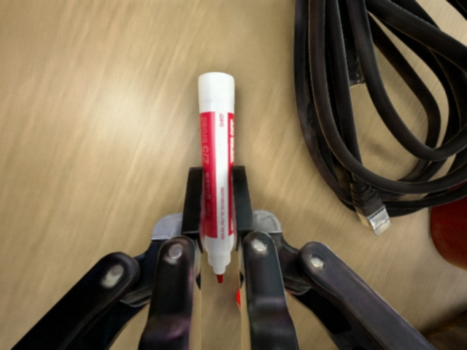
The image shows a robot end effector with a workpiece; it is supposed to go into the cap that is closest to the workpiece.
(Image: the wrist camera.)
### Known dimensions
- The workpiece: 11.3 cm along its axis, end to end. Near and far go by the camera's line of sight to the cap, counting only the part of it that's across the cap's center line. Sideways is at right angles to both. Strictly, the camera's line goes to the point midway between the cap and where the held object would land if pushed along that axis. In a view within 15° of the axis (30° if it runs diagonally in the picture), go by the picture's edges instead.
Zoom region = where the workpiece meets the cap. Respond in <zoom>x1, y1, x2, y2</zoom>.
<zoom>180, 200, 330, 350</zoom>
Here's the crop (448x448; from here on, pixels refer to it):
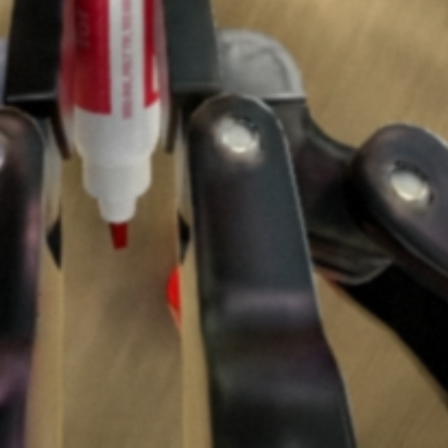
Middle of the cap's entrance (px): (199, 279)
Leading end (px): (119, 244)
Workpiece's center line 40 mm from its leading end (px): (115, 50)
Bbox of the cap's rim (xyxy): [169, 251, 230, 309]
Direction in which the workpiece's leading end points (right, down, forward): [0.01, 0.99, 0.14]
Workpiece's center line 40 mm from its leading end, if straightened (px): (27, 73)
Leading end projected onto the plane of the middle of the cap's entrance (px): (158, 317)

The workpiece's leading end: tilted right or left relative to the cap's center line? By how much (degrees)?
Left, 23.6°
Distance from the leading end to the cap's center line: 11 mm
